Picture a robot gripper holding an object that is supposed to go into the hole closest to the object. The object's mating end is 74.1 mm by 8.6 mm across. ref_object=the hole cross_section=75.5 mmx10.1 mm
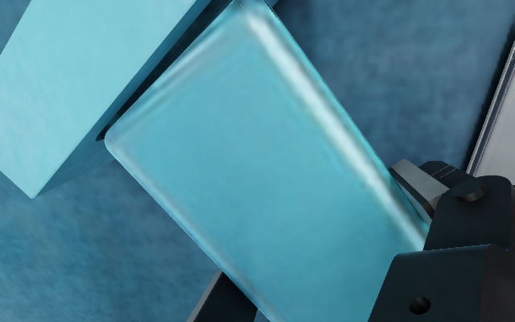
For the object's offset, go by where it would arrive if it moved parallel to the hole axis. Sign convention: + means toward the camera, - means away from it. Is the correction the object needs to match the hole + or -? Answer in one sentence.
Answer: The correction is -.

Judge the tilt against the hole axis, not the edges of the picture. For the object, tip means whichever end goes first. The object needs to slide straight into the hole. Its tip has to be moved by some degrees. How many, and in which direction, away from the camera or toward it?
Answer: 2 degrees, away from the camera.
